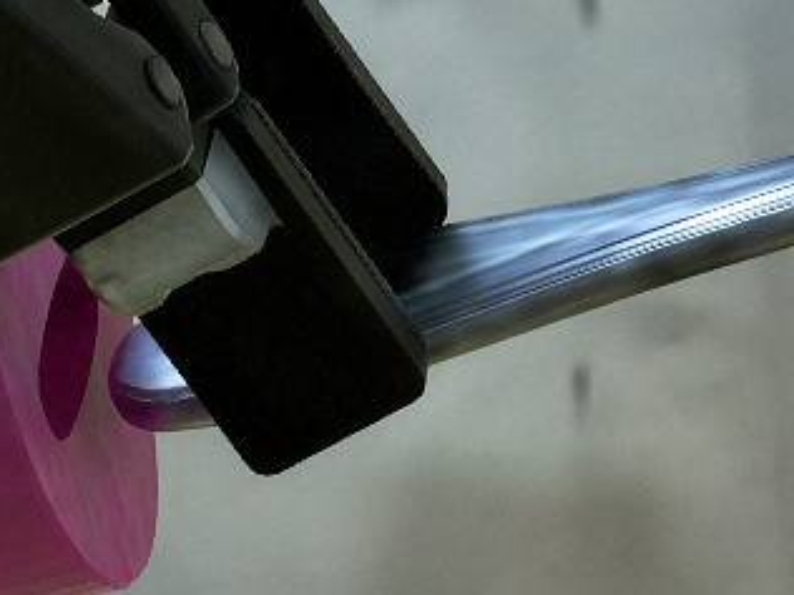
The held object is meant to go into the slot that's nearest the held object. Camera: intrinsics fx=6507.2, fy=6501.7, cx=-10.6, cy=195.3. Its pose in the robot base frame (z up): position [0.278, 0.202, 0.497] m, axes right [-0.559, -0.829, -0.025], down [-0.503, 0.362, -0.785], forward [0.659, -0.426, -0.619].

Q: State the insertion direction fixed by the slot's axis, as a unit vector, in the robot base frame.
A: [0.58, 0.73, -0.35]

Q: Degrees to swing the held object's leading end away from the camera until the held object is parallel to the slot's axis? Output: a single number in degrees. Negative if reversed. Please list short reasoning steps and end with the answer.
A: Leading end at (109, 381)
50 mm back along its center line: (565, 260)
If it were straight, that would be at (565, 265)
The difference has a component of 1.6 px further from the camera
At about 2.05 px/mm, that's 1.6 / 2.05 = 0.8 mm
Its tail end leans asin(0.8 / 50) = 1° that way, so its leading end points nearer to the camera
Final answer: 1

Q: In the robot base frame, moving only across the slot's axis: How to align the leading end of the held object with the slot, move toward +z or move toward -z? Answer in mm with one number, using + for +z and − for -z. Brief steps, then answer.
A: Move toward the bottom of the picture ≈ -4.9 mm, along [-0.64, 0.16, -0.75]
Move further from the camera ≈ -3.6 mm, along [0.49, -0.66, -0.56]
z: -4.9 × -0.75 + -3.6 × -0.56 = 5.7 mm
Final answer: 5.7

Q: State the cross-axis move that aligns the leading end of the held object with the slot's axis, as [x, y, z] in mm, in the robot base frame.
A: [1.4, 1.6, 5.7]

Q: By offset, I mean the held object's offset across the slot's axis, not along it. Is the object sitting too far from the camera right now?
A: Yes

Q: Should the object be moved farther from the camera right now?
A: No

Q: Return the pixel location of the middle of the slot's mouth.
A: (69, 343)

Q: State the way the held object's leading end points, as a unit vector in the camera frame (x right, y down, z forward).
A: [-0.93, 0.26, 0.27]

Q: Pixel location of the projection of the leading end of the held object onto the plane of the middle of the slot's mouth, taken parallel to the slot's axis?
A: (90, 386)

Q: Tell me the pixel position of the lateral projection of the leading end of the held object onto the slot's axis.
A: (88, 338)
